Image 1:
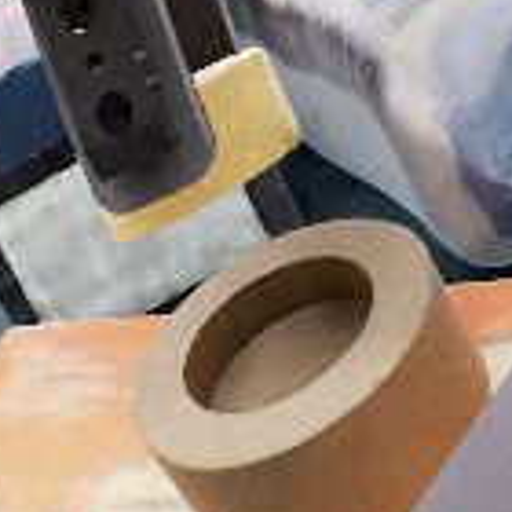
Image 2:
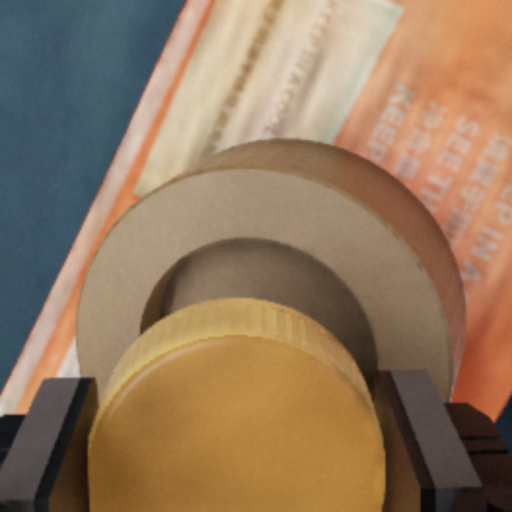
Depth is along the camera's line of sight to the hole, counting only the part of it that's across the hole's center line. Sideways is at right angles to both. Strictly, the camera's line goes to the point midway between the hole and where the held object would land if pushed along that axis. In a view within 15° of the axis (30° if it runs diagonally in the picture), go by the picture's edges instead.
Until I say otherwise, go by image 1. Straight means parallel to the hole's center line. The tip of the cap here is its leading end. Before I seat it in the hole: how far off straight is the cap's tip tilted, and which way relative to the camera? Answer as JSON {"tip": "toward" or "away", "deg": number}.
{"tip": "toward", "deg": 16}
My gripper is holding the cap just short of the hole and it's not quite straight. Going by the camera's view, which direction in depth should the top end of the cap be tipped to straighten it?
Toward the camera
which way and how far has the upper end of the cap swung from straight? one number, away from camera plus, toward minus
+16°
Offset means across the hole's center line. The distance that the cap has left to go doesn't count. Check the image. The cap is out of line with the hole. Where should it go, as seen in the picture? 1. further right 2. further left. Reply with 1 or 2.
2
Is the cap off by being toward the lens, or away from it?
Away from the lens, 4.7 mm.
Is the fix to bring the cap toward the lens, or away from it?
Toward the lens, 4.7 mm.
